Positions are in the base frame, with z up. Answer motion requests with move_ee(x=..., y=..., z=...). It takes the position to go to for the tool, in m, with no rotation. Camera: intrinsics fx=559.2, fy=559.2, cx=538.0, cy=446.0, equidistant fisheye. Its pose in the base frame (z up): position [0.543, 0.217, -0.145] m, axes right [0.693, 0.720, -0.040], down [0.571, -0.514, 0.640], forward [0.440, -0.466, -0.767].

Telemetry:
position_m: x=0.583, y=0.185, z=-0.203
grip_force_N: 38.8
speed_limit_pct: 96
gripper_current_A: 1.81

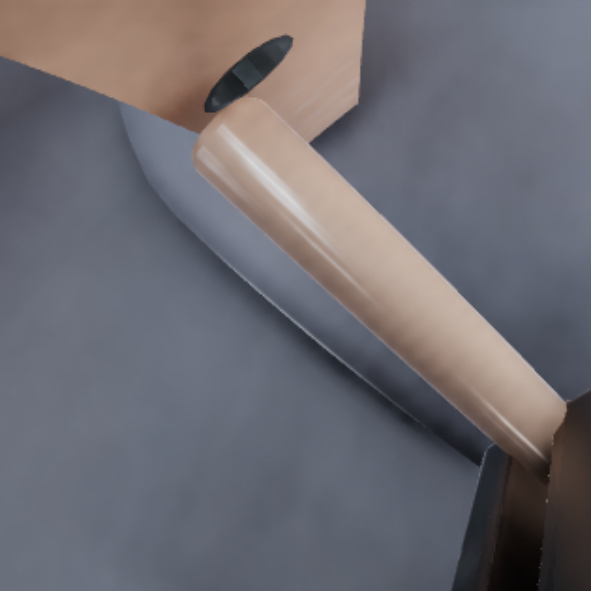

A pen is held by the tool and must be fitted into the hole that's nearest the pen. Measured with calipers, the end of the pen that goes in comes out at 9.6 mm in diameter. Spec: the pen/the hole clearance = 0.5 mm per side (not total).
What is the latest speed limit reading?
96%
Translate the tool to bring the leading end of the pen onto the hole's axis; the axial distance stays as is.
move_ee(x=0.583, y=0.187, z=-0.213)
